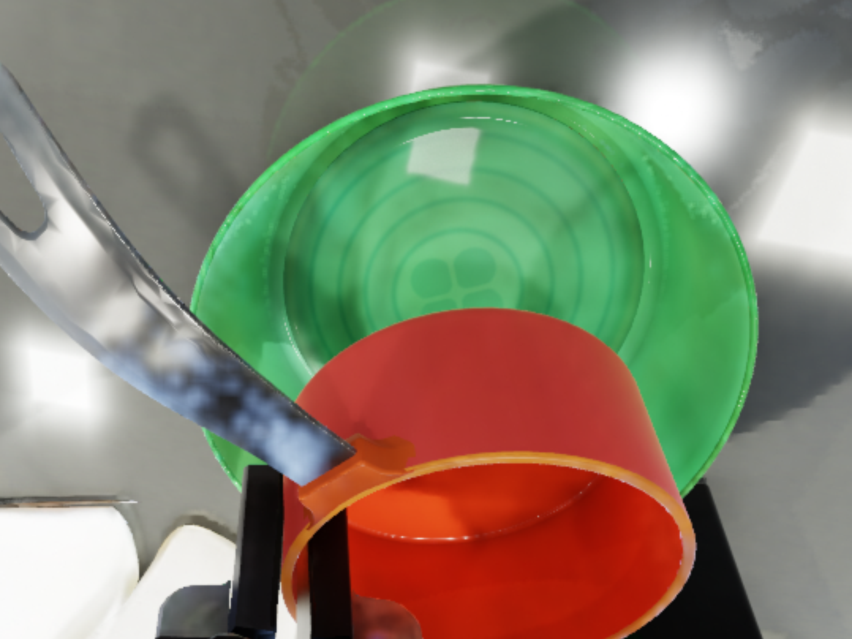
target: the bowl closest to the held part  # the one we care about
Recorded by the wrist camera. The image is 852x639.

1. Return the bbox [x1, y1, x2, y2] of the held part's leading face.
[284, 302, 623, 526]
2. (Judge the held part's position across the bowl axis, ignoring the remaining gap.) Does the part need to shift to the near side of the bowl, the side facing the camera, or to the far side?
near
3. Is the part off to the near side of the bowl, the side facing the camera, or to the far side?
far
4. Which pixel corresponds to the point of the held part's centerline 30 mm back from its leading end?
(468,556)
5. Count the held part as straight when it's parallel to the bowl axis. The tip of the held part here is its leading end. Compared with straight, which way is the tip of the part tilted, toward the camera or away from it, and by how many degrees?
Toward the camera, 15°
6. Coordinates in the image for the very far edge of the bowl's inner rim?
(448,583)
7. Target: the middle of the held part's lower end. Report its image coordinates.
(449,432)
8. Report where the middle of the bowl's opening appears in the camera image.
(454,388)
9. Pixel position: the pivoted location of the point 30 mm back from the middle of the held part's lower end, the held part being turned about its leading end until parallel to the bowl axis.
(446,528)
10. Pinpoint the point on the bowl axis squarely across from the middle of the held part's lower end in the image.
(453,428)
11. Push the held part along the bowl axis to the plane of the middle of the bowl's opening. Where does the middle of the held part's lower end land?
(450,391)
